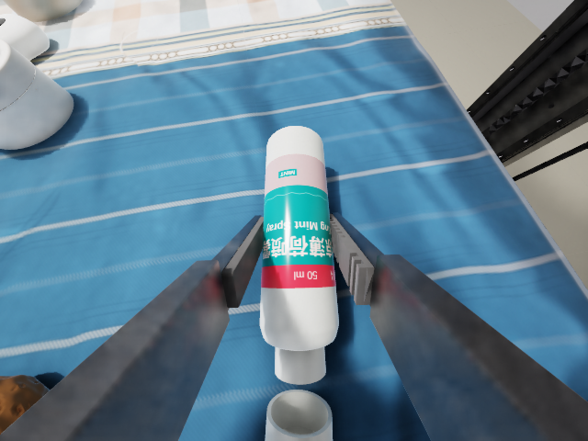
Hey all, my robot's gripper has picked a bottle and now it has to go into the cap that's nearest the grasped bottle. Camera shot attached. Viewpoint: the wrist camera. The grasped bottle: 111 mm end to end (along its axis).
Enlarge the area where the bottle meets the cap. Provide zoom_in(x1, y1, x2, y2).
zoom_in(130, 101, 470, 441)
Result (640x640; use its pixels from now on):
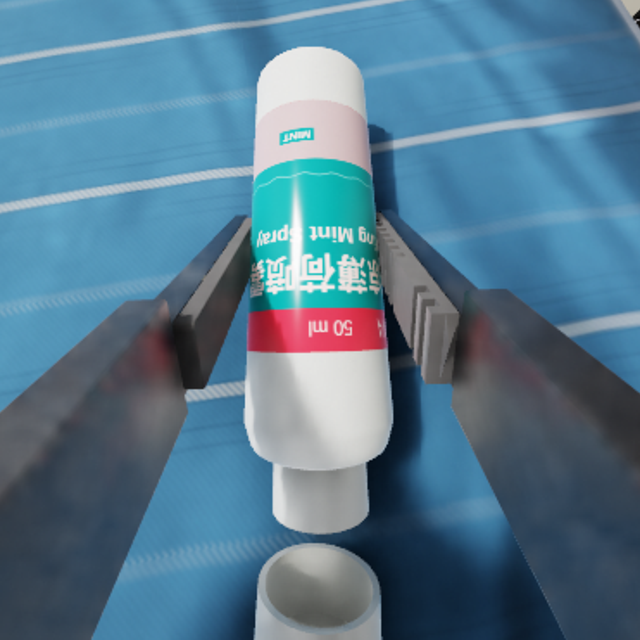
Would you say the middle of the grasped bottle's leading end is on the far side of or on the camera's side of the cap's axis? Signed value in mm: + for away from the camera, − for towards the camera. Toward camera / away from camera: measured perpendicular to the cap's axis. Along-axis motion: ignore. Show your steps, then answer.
Leading end at (320, 505), cap at (318, 580)
Gap along the axis ≈ 12.4 mm
Pushed straight in, it lands at (319, 580)
Its miss has a component of 0.4 px away from the camera
Scale that way ≈ 3.6 px/mm
Offset = 0.4 / 3.6 = 0.1 mm
Final answer: +0.1
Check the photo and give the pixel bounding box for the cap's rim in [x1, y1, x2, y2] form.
[264, 546, 372, 627]
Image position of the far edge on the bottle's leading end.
(321, 484)
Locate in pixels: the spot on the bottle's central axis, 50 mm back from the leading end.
(315, 274)
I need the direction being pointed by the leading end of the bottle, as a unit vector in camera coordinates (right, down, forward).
[0.02, 0.95, -0.32]
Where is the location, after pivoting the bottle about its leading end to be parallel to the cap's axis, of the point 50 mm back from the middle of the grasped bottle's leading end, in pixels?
(325, 274)
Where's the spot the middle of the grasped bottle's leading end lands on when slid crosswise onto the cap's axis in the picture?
(320, 506)
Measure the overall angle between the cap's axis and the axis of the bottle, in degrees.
3°
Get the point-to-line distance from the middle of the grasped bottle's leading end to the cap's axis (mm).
0.2 mm
